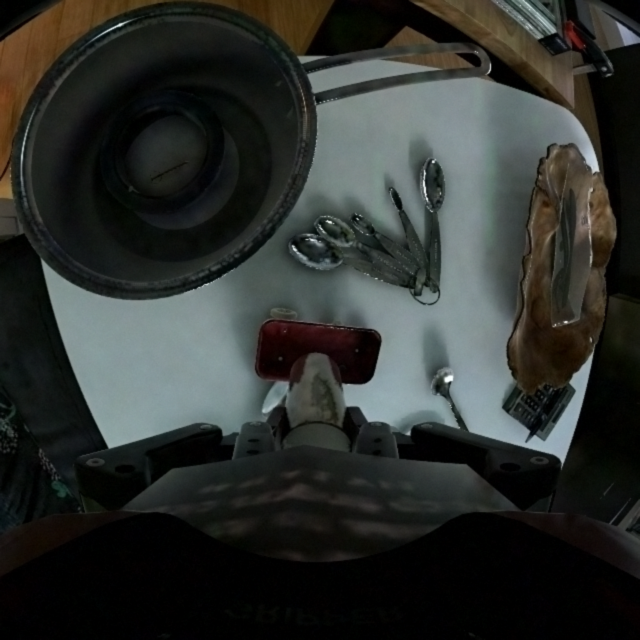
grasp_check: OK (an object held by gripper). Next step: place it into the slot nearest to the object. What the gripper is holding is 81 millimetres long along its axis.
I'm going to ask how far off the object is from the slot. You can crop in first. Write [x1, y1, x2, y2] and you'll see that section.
[150, 250, 460, 560]
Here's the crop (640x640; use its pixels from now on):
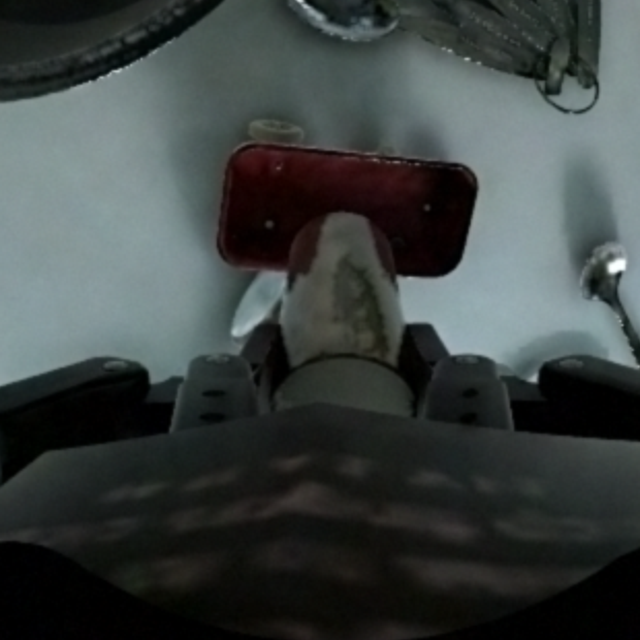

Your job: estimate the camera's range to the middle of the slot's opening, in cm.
24.5 cm

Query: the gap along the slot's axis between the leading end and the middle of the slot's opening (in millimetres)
34 mm

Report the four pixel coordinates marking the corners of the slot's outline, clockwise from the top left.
(234, 146), (478, 171), (454, 275), (219, 264)

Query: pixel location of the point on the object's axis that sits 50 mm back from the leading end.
(342, 342)

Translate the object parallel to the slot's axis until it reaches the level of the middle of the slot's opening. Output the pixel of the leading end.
(317, 220)

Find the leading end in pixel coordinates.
(340, 259)

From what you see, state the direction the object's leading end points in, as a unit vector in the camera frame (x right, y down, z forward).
[-0.02, -0.26, 0.97]

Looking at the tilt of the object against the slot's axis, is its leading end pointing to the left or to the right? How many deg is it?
right, 14.0°

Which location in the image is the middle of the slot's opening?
(353, 217)

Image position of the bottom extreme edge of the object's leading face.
(340, 304)
